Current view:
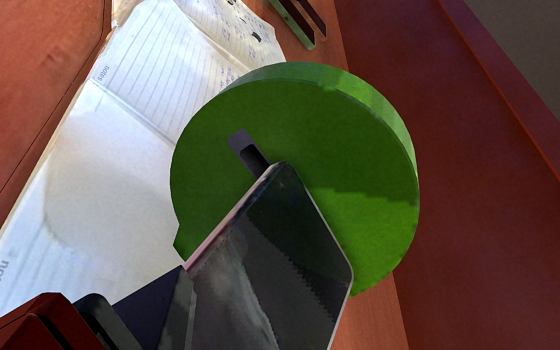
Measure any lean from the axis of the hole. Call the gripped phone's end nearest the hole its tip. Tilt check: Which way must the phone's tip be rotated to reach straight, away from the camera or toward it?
The tip must be rotated 3.5° away from the camera.

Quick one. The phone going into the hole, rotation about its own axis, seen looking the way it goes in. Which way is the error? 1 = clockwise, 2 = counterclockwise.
1

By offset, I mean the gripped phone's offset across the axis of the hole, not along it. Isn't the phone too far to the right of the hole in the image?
Yes

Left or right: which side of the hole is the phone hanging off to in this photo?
right

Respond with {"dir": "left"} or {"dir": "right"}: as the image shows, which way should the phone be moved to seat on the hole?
{"dir": "left"}

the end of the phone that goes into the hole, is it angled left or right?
right
